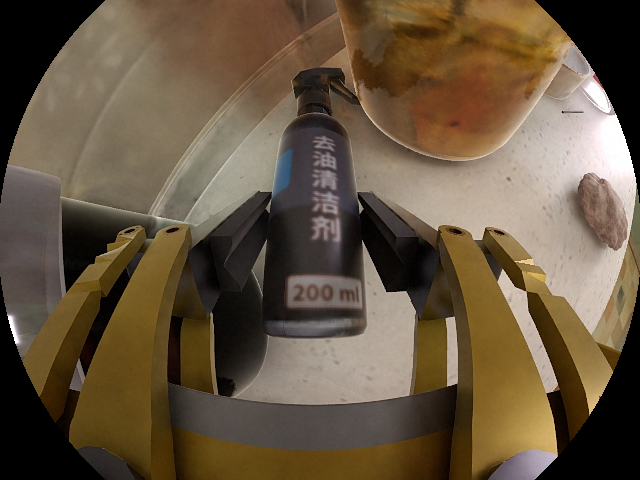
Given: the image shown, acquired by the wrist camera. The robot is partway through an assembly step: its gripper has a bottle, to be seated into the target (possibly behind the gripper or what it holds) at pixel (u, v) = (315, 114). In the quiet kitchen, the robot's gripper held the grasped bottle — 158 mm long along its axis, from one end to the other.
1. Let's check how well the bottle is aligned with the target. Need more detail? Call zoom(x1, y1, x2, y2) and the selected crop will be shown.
zoom(240, 60, 370, 190)
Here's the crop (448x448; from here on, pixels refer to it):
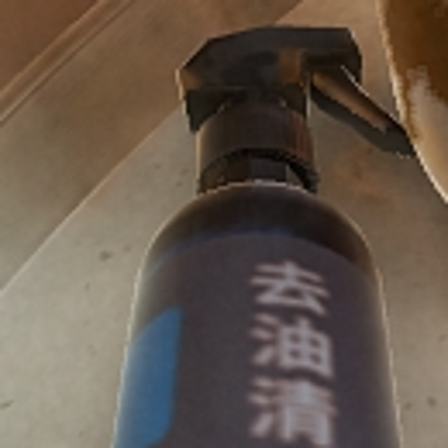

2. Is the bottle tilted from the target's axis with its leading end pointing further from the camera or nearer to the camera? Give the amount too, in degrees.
Further, 16 deg

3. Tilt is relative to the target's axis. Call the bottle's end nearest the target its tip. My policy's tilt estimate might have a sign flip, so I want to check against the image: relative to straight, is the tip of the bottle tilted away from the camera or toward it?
The tip is tilted away from the camera.

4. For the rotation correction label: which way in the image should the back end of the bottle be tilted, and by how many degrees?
Right, 3°

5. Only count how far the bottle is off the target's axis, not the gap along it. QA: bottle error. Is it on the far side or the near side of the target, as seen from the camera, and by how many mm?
Near side, 4.1 mm

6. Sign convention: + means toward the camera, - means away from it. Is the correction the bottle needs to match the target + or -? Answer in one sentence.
The correction is -.
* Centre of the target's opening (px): (258, 186)
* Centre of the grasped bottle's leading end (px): (259, 192)
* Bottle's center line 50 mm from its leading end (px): (257, 338)
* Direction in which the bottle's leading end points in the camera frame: [-0.01, -0.92, 0.39]
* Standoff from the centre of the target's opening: 5.2 mm
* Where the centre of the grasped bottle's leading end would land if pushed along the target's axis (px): (258, 176)
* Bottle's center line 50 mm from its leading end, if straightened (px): (272, 378)
